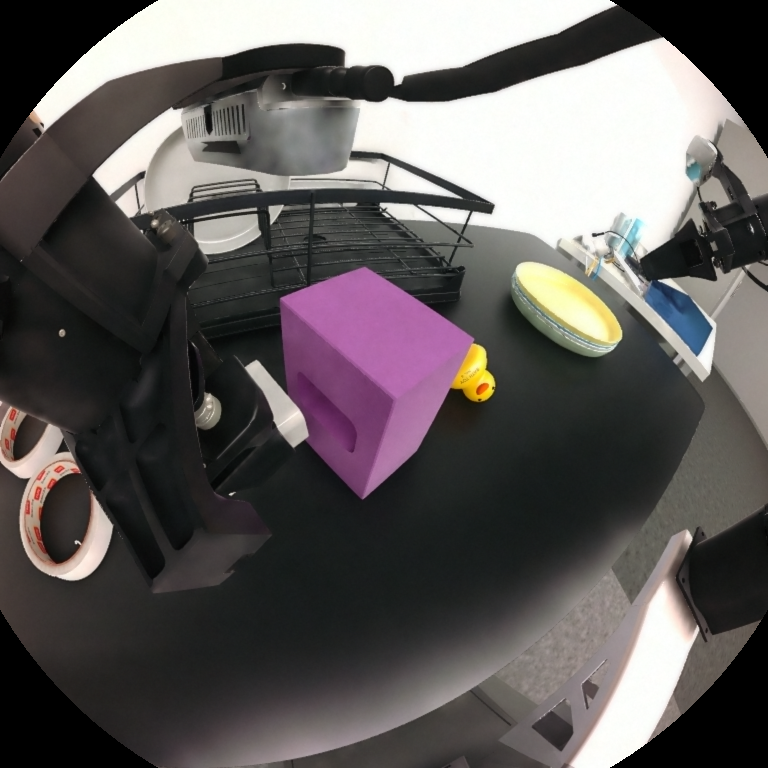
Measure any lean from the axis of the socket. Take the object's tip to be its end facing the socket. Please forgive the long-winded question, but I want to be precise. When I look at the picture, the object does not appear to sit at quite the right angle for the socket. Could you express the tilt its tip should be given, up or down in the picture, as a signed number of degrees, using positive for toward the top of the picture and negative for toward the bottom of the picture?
-2.3°
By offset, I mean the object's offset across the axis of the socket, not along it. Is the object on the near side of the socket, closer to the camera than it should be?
No
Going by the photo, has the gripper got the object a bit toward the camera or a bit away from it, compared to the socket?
A bit away from the camera, 5.2 mm.
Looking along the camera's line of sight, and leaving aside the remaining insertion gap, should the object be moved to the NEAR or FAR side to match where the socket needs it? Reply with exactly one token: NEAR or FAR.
NEAR
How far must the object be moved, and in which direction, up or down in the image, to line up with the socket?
18.6 mm down
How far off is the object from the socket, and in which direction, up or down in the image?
18.6 mm up
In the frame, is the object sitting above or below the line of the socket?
Above
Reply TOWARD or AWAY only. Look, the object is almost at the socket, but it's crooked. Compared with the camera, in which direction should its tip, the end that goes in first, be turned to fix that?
AWAY
